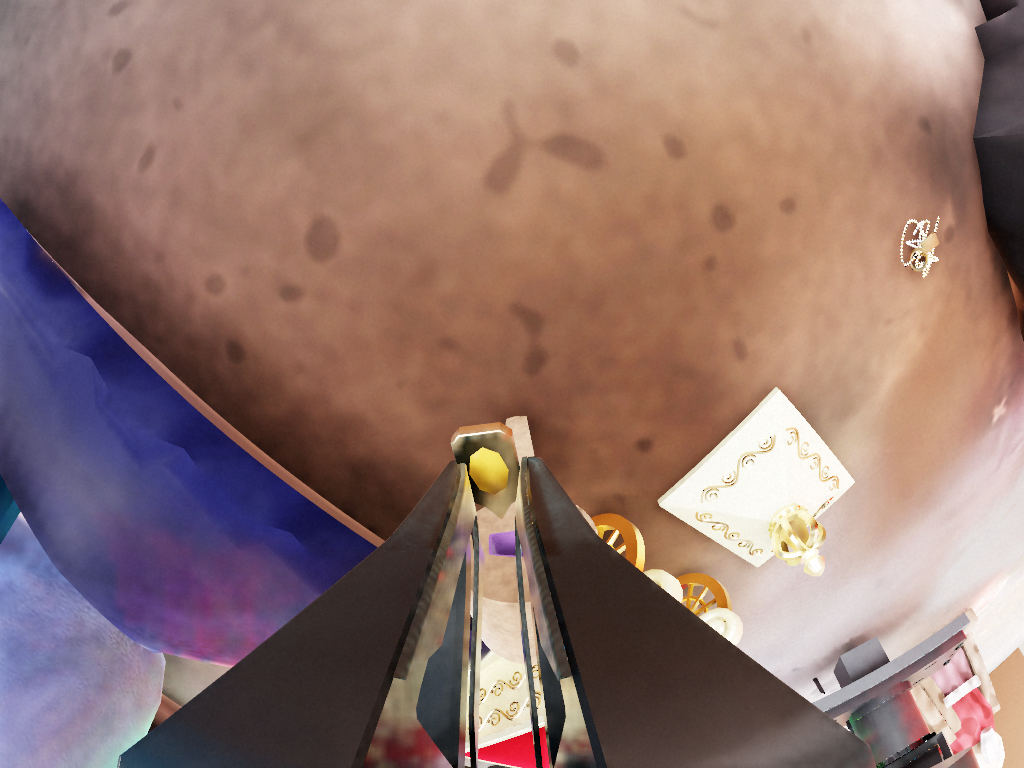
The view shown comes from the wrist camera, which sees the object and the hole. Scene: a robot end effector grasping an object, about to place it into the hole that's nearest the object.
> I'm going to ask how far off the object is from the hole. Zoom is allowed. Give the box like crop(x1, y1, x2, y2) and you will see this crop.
crop(280, 270, 660, 650)
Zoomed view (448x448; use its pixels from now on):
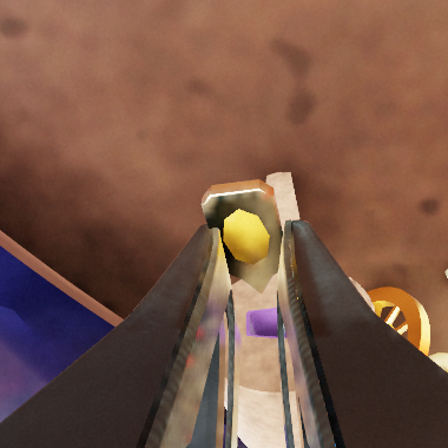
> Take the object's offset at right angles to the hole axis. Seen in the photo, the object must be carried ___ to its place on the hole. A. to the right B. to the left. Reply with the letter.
A
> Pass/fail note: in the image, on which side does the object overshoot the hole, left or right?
Left
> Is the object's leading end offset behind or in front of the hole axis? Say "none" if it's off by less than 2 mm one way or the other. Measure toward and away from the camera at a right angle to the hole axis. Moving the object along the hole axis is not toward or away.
In front
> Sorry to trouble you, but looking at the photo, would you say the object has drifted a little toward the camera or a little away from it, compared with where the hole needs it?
toward
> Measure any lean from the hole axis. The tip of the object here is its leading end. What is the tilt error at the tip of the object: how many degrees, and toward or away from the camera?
3° away from the camera
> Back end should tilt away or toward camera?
away
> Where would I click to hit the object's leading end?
[262, 290]
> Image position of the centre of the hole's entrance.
[286, 321]
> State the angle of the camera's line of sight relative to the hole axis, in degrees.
43°
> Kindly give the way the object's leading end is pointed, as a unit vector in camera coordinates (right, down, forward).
[0.16, 0.84, 0.51]
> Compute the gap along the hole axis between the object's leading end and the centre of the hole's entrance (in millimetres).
23.4 mm
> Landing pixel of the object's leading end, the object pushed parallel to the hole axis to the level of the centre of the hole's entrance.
[281, 364]
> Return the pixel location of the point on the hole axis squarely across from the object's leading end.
[270, 246]
